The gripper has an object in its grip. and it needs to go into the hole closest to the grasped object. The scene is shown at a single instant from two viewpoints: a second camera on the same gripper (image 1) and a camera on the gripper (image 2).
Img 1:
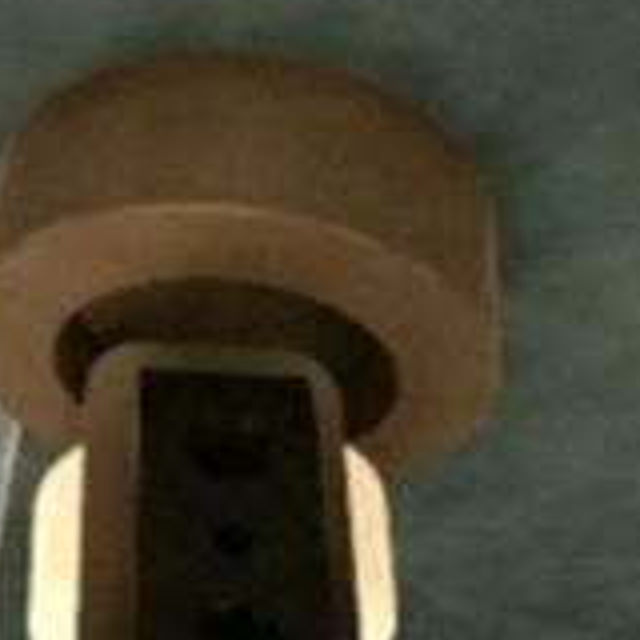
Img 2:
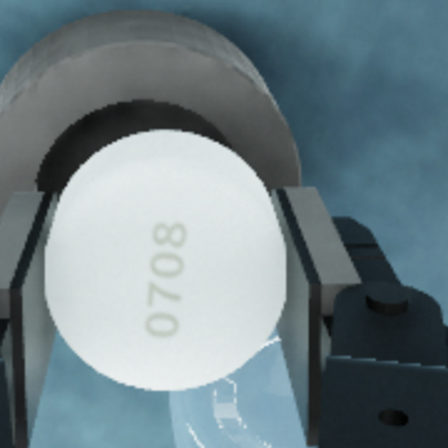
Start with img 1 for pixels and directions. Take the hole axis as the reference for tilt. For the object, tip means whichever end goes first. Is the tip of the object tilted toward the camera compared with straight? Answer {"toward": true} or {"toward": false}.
{"toward": false}

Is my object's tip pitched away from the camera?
Yes.

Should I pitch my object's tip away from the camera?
No.

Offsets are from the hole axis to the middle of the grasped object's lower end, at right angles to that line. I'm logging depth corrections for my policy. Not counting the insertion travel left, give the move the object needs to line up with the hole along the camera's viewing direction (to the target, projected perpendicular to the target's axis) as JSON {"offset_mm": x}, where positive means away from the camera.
{"offset_mm": -3.1}

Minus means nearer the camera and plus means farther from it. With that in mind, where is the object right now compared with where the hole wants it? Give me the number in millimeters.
+3.1 mm

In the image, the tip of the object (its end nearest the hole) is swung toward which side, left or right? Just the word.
left

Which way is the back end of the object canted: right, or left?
It's canted right.
